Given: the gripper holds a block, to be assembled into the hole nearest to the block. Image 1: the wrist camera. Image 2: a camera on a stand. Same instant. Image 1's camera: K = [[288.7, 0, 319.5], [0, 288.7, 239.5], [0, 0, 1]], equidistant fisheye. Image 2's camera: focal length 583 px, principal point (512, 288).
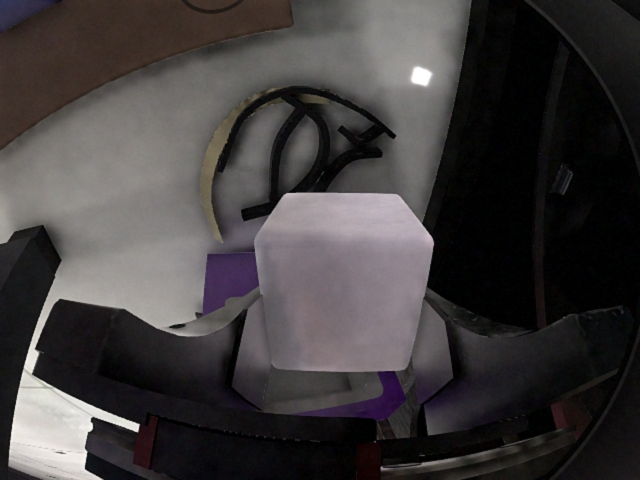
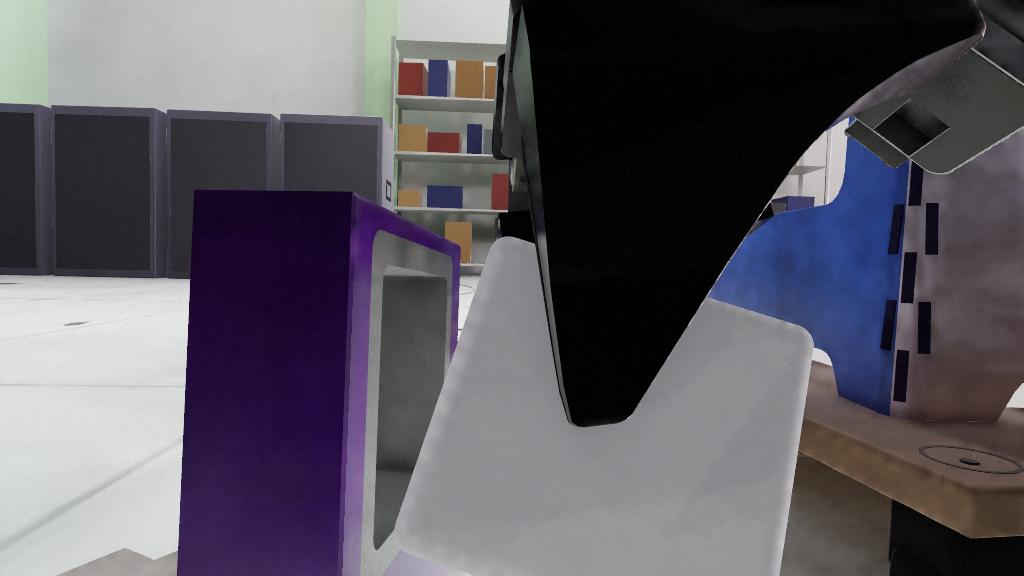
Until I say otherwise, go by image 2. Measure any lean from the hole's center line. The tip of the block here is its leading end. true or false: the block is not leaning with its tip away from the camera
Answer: true
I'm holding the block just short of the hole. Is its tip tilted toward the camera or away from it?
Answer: Toward the camera.
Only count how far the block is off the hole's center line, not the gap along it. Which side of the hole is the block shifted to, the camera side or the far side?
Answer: The camera side, 23.9 mm.
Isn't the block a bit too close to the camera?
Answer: Yes
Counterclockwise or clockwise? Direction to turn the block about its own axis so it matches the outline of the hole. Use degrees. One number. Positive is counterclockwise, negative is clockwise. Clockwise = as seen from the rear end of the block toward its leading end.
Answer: 17
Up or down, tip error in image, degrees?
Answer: Up 15°
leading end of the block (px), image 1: (340, 331)
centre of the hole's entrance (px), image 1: (297, 345)
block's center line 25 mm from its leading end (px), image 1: (341, 296)
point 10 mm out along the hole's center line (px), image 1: (298, 336)
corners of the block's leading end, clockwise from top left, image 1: (290, 298), (388, 299), (406, 372), (273, 370)
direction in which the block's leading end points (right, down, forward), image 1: [0.01, 0.92, 0.39]
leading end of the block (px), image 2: (451, 393)
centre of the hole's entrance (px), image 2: (417, 388)
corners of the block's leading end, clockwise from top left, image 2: (494, 231), (487, 309), (419, 514), (387, 542)
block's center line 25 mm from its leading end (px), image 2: (544, 423)
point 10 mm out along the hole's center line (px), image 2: (450, 389)
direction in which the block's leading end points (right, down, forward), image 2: [-0.95, -0.30, 0.03]
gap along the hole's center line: 15.2 mm
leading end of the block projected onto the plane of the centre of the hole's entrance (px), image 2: (393, 390)
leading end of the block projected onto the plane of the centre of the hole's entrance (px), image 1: (335, 344)
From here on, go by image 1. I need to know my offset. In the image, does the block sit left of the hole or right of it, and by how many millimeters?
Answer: Right of it, 22.8 mm
